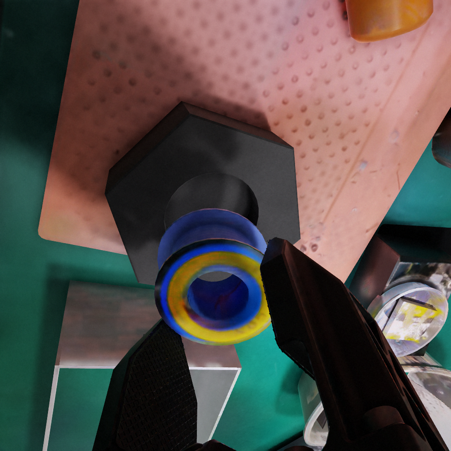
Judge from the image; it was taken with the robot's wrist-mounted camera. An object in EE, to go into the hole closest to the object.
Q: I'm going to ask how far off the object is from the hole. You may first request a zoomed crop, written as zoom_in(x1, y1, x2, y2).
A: zoom_in(80, 130, 290, 340)
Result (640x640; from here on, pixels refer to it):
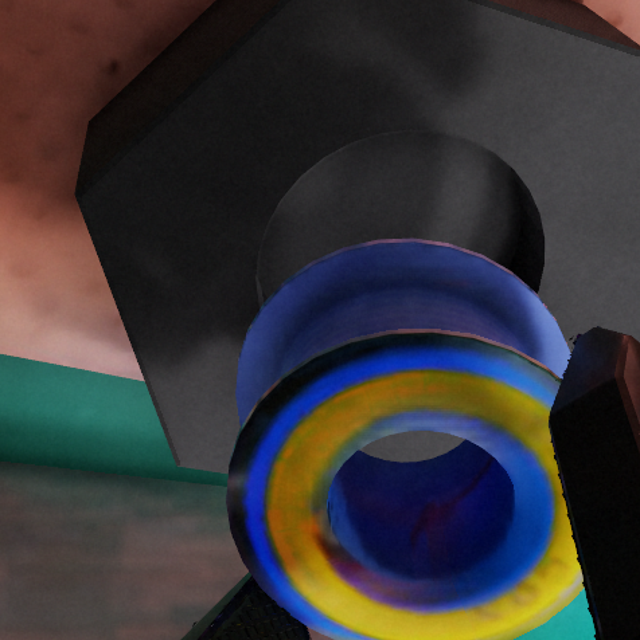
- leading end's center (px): (405, 394)
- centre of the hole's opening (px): (404, 271)
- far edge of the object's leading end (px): (453, 524)
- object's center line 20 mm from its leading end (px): (397, 492)
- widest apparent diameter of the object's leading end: 338 px
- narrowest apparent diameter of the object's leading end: 289 px
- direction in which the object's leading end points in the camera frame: [0.01, -0.46, 0.89]
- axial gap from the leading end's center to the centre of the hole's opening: 28.0 mm
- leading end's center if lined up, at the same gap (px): (444, 370)
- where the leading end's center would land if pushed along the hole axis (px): (370, 292)
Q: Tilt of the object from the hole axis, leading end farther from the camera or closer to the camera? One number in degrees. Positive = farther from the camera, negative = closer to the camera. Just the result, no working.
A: 5
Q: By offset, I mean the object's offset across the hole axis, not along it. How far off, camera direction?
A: 1.3 mm too far from the camera.
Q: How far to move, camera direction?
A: 1.3 mm toward the camera.
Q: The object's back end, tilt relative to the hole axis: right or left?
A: left
